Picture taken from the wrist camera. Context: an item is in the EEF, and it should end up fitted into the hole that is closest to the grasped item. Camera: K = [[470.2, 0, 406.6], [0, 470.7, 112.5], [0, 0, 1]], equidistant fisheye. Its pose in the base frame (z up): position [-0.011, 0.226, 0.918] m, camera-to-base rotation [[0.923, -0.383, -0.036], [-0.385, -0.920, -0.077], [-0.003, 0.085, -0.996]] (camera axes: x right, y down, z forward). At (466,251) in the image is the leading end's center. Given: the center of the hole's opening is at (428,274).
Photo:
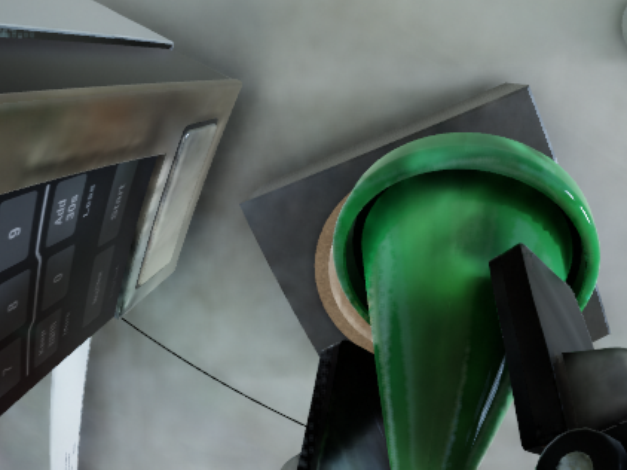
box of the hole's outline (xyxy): [329, 178, 525, 355]
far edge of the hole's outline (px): (443,354)
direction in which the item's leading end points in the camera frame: [0.18, -0.33, 0.93]
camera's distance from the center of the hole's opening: 17.0 cm
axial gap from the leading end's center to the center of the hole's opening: 35.3 mm
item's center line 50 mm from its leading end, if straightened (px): (499,353)
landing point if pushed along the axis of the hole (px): (454,213)

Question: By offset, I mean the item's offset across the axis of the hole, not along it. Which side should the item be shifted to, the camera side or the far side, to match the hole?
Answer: The far side, 21.0 mm.

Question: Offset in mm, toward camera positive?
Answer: 21.0 mm

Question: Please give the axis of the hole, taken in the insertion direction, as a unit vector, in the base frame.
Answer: [0.00, 0.00, -1.00]

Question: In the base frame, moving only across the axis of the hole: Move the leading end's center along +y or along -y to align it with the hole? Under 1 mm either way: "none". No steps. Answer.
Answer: -y

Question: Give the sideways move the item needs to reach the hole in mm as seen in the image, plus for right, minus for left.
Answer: -13.0 mm

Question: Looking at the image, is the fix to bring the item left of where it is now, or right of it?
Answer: The fix is to bring it left.

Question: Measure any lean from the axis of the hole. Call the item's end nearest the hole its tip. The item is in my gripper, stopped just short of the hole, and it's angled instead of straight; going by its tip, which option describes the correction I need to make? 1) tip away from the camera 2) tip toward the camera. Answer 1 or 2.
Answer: 1

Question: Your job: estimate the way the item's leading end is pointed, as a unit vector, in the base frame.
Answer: [0.26, 0.16, -0.95]

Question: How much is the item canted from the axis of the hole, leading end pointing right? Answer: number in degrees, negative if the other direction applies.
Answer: +13
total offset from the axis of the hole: 24.6 mm
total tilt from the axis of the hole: 18°
